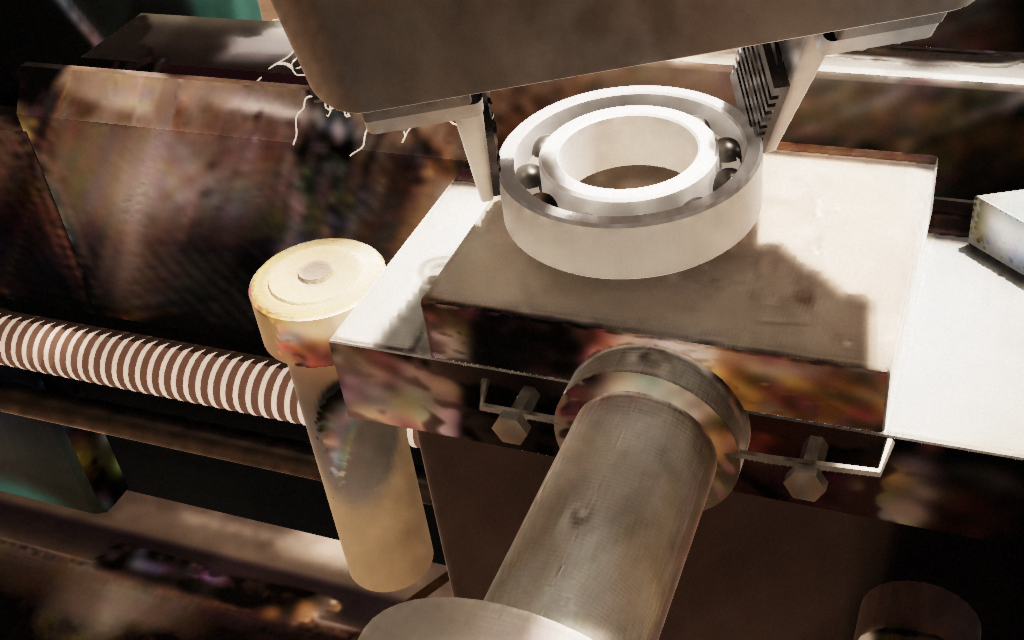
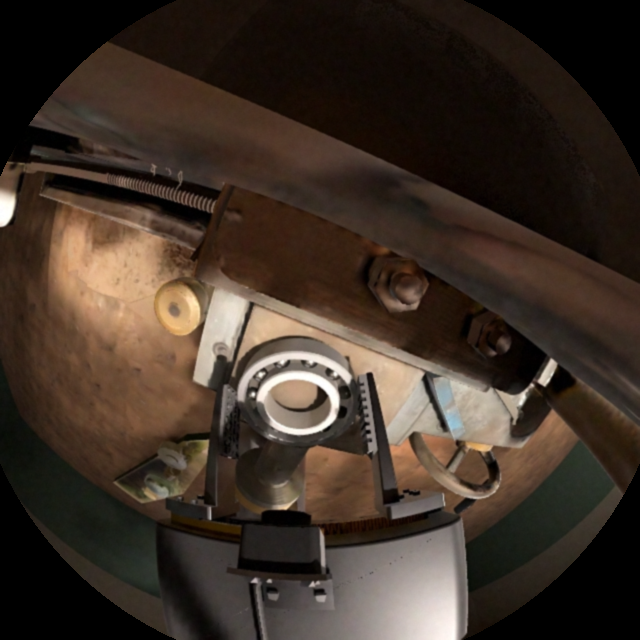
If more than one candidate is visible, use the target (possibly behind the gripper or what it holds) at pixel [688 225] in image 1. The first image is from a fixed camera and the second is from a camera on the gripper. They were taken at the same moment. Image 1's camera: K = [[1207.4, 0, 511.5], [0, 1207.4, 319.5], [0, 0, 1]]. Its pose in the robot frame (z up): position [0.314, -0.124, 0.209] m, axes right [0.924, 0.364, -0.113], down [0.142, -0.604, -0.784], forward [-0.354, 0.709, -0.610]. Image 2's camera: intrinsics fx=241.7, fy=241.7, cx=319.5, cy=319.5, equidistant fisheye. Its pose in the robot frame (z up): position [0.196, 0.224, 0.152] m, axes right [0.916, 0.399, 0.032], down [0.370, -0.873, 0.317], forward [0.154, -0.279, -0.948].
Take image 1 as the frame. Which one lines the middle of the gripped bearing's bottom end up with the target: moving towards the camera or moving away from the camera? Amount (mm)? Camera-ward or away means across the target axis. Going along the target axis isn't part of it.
towards, 6 mm

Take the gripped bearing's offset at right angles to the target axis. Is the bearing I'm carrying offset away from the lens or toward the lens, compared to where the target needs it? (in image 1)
It's offset away from the lens.

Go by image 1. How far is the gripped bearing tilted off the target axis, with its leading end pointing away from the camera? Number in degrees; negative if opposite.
1

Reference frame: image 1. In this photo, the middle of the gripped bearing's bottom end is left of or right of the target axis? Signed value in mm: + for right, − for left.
-15

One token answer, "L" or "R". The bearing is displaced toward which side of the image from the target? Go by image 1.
L
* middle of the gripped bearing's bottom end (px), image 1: (631, 202)
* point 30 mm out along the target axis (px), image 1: (685, 127)
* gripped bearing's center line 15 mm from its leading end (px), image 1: (628, 155)
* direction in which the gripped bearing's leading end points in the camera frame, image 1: [0.12, 0.77, 0.63]
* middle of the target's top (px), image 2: (322, 394)
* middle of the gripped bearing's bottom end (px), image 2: (299, 389)
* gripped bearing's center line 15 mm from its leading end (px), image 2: (297, 404)
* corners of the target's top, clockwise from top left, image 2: (258, 290), (433, 361), (364, 456), (220, 414)
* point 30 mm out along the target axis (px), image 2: (324, 425)
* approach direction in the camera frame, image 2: [-0.03, -0.32, 0.95]
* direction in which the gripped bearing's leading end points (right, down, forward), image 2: [-0.03, -0.34, 0.94]
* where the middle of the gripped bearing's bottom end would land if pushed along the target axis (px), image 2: (299, 385)
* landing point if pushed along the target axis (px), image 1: (632, 216)

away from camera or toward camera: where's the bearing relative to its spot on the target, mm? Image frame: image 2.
toward camera, 7 mm

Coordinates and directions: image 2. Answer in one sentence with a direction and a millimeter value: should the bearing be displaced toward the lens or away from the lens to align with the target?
It should be displaced 7 mm away from the lens.
